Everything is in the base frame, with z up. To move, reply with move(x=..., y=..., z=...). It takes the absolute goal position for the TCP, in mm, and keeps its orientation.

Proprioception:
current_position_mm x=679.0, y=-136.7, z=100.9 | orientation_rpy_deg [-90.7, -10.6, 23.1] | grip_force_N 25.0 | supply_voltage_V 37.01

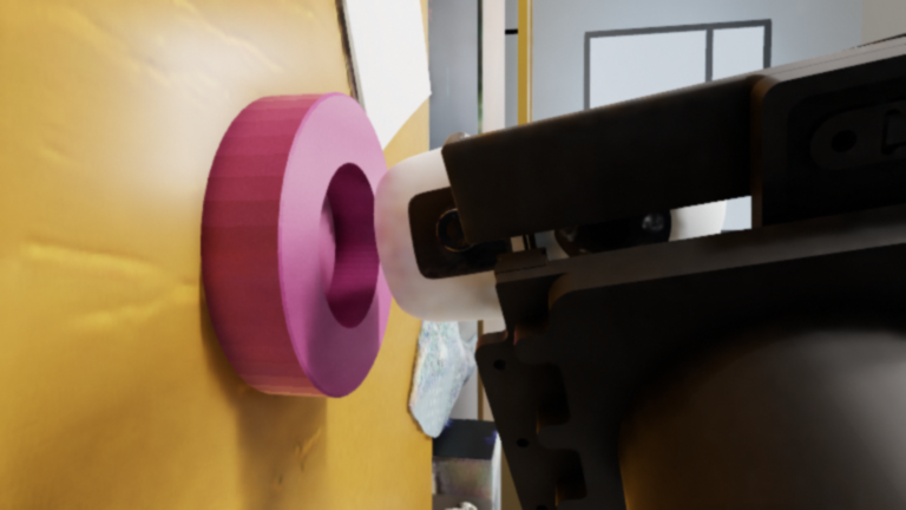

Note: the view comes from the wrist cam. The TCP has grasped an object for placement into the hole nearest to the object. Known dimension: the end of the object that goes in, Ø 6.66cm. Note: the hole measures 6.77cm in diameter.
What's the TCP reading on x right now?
679.0
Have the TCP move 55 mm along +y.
move(x=679.0, y=-81.7, z=100.9)
